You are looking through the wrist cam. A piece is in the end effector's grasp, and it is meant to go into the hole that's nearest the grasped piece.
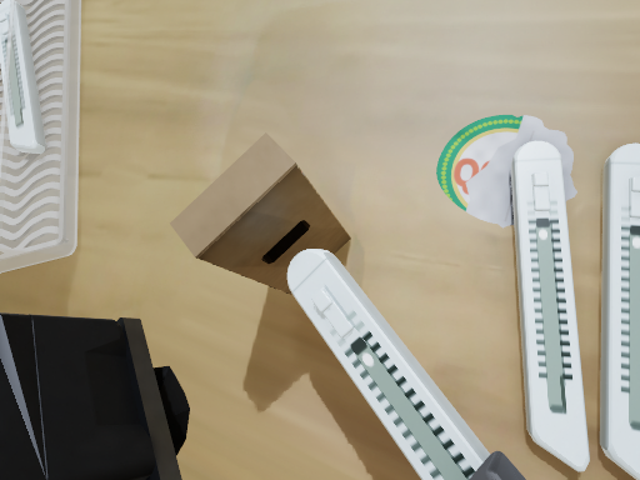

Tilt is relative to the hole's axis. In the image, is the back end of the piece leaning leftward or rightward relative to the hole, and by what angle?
Leftward, 5°
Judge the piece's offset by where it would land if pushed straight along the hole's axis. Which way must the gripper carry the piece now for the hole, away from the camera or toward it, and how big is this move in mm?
Away from the camera, 4.9 mm.
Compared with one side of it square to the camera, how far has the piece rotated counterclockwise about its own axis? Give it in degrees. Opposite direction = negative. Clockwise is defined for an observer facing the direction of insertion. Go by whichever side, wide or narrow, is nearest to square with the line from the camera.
+24
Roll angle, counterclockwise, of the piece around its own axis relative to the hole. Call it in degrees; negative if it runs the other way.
+18
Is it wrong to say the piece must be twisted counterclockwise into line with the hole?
Yes
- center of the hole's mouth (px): [286, 242]
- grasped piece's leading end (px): [299, 255]
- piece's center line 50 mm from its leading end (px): [372, 355]
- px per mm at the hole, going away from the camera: 0.9
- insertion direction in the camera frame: [-0.63, -0.69, 0.35]
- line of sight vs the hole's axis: 66°
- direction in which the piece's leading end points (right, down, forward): [-0.57, -0.73, 0.37]
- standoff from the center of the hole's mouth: 10.8 mm
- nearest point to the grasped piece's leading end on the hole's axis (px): [301, 259]
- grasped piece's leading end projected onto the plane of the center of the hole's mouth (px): [284, 238]
